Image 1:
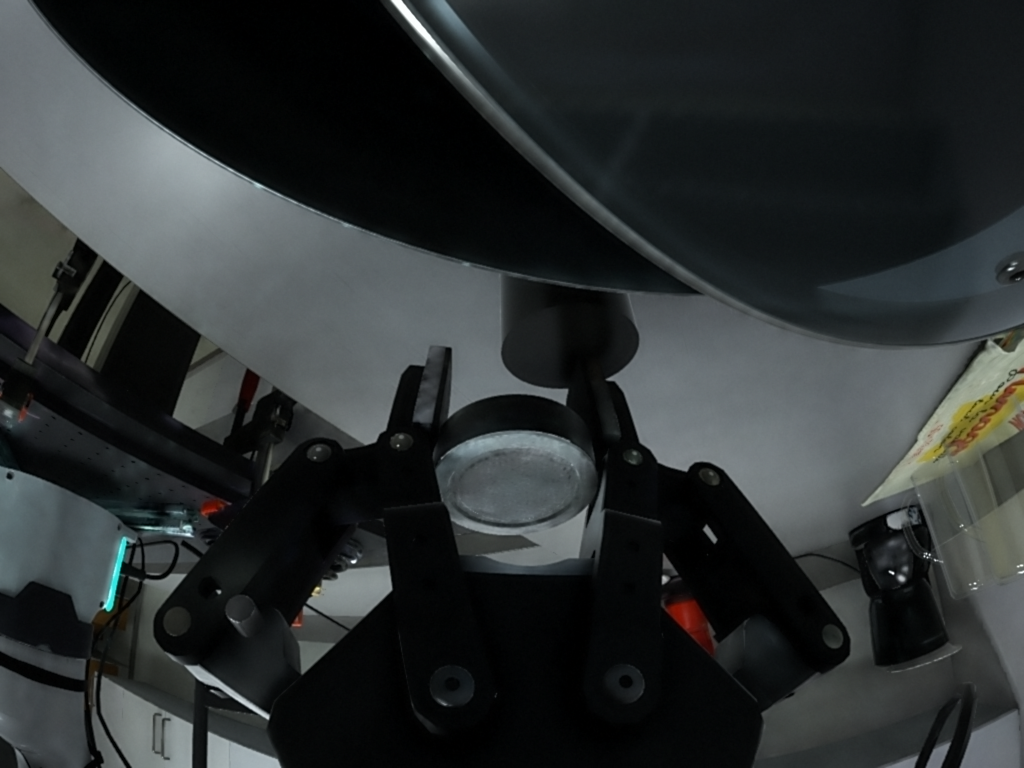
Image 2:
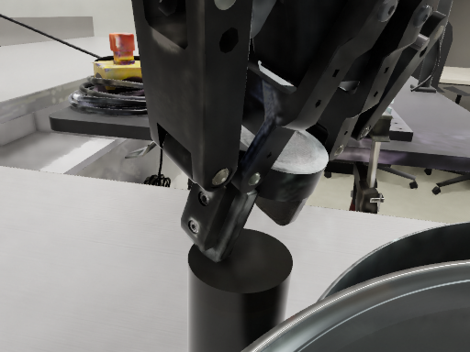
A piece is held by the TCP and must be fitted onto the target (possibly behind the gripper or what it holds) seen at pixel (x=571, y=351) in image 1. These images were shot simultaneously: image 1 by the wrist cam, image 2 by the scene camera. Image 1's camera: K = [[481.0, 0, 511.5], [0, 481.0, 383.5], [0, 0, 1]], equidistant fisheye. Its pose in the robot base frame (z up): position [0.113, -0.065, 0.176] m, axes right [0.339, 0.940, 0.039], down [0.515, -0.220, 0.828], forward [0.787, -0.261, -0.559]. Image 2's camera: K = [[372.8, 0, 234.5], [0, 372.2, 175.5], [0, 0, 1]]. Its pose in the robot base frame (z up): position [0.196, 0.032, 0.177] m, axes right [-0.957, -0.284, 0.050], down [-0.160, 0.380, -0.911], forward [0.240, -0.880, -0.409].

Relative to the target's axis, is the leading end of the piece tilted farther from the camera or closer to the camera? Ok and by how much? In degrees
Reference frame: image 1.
15.4° farther
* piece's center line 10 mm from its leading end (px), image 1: (514, 482)
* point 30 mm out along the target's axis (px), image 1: (583, 443)
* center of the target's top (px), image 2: (239, 256)
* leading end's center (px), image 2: (266, 168)
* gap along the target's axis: 30.6 mm
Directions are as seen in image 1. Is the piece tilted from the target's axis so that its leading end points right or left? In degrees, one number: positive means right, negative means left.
-1.4
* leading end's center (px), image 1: (512, 452)
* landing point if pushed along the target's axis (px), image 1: (508, 357)
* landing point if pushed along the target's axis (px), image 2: (260, 234)
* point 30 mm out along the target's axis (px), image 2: (244, 186)
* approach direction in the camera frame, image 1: [-0.04, -0.83, 0.56]
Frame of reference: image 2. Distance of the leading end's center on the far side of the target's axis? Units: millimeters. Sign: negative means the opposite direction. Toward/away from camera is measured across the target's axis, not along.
16.7
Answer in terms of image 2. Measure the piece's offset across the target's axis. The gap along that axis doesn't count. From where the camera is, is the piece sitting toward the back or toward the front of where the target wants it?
back
